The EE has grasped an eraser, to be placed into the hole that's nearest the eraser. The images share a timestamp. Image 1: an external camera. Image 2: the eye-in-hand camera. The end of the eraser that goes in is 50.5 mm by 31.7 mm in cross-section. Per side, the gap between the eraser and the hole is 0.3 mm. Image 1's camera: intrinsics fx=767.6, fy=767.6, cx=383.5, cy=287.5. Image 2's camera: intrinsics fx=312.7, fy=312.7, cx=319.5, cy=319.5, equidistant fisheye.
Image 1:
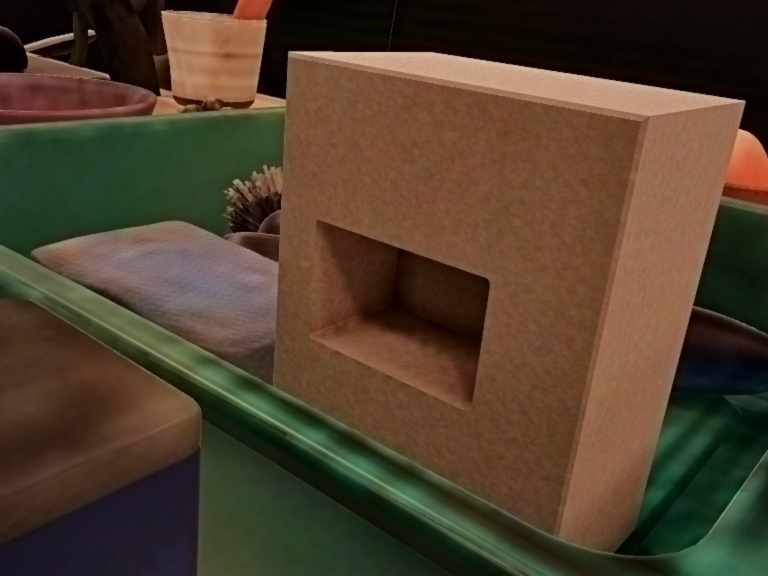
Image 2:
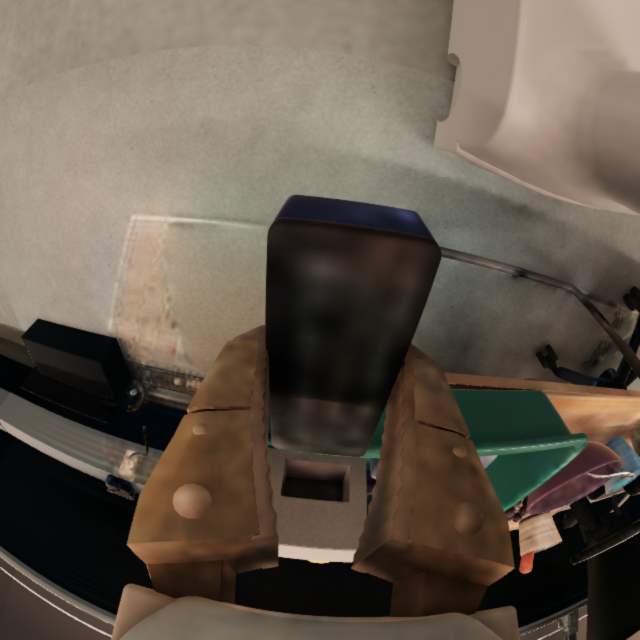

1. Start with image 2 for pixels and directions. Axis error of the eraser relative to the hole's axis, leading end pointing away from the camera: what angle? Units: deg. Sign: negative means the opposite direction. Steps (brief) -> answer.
If it were straight, the eraser would be seen about 33° from end-on
It's seen about 32° from end-on
Its back end leans 33 - 32 = 1° nearer to the camera, so its leading end points further from the camera
Final answer: 1

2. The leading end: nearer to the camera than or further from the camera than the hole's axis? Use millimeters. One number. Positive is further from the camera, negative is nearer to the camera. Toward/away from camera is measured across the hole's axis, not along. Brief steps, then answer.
Image 2: leading end at [319, 430], hole at [316, 480]
Image 1: leading end at [112, 432], hole at [389, 311]
Let g be the gap along the axis, d the offset away from image 2's camera, and s the offset to the right in image 2
s ≈ -4.5 mm
In image 2 it looks 28.5 mm out along the axis: 0.4 g + 0.92 d + 0.02 s = 28.5
In image 1 it looks 48.0 mm out along the axis: 0.68 g + 0.49 d + 0.55 s = 48.0
Solving: g = 75.5 mm, d = -1.7 mm
Final answer: -1.7

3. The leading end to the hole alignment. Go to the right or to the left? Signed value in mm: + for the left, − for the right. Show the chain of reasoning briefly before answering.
Leading end at [319, 430], hole at [316, 480]
Gap along the axis ≈ 75.7 mm
Pushed straight in, it lands at [310, 481]
Its miss has a component of 5.9 px to the left
Scale that way ≈ 1.32 px/mm
Offset = 5.9 / 1.32 = 4.5 mm
Final answer: -4.5

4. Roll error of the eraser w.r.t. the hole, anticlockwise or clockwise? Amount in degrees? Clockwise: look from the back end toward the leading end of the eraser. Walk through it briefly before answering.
Across its leading end, its midline runs from [277, 425] to [361, 434]
Matched to the hole, that would run from [277, 425] to [361, 434]
So it's rolled about 0°
Final answer: 0 degrees
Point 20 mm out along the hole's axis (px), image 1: [331, 334]
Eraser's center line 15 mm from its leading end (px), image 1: [18, 469]
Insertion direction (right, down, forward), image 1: [0.64, -0.22, 0.74]
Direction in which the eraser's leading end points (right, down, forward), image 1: [0.64, -0.22, 0.74]
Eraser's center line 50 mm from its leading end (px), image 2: [330, 371]
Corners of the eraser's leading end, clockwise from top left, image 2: [281, 403], [361, 412], [362, 458], [273, 449]
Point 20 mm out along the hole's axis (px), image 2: [319, 469]
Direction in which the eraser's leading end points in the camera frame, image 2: [-0.10, 0.78, 0.61]
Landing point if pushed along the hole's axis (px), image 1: [405, 313]

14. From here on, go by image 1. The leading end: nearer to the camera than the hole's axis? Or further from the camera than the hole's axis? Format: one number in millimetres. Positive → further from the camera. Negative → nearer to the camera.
-4.5

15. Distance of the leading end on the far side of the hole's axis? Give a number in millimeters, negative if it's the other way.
-4.5

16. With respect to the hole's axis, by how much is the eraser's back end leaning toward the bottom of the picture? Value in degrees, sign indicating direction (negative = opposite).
0
